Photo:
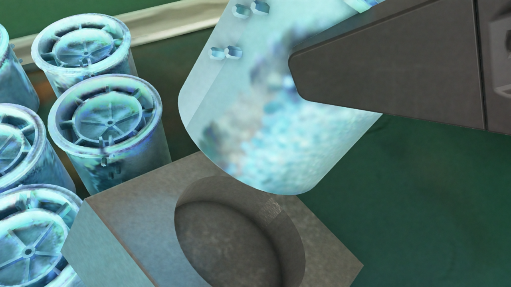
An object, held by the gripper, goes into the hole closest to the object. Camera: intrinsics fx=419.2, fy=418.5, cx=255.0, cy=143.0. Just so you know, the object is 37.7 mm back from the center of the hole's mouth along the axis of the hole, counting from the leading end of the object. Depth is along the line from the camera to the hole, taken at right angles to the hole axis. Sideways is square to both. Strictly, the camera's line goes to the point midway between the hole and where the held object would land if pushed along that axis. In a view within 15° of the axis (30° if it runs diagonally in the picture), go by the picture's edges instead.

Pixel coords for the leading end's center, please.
[253, 130]
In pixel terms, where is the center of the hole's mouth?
[243, 233]
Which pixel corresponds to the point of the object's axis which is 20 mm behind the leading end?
[288, 82]
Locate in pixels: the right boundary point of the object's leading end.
[317, 181]
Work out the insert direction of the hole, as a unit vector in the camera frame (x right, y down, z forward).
[-0.50, 0.67, 0.55]
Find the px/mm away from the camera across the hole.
2.0
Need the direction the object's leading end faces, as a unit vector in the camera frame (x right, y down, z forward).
[-0.50, 0.67, 0.54]
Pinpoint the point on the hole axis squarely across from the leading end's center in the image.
[302, 166]
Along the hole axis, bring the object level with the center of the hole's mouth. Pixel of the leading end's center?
[201, 202]
